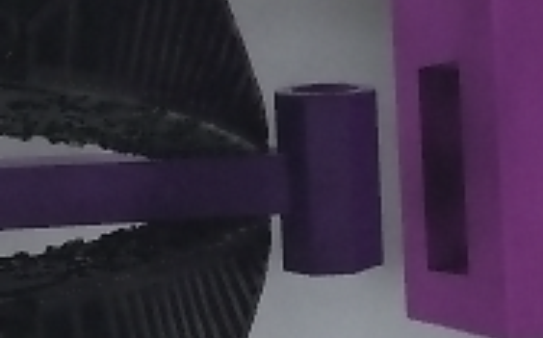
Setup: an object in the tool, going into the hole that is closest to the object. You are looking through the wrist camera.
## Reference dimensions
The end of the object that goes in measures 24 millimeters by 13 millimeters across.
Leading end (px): (379, 174)
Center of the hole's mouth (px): (442, 168)
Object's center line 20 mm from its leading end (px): (223, 182)
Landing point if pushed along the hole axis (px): (440, 171)
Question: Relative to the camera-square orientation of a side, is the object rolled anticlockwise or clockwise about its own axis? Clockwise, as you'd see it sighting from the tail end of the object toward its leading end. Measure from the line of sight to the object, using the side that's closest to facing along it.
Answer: Clockwise
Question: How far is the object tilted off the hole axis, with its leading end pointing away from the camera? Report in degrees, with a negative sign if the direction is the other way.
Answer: -14
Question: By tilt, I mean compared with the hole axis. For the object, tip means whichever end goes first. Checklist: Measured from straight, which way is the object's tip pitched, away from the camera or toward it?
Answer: The tip is pitched 14° toward the camera.
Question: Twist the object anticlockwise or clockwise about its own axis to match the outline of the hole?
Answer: Anticlockwise
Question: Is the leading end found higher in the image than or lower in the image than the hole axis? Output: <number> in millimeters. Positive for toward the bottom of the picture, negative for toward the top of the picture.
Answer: +0.4
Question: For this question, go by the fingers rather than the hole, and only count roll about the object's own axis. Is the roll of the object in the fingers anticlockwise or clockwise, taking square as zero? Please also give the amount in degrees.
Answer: Clockwise, 11°
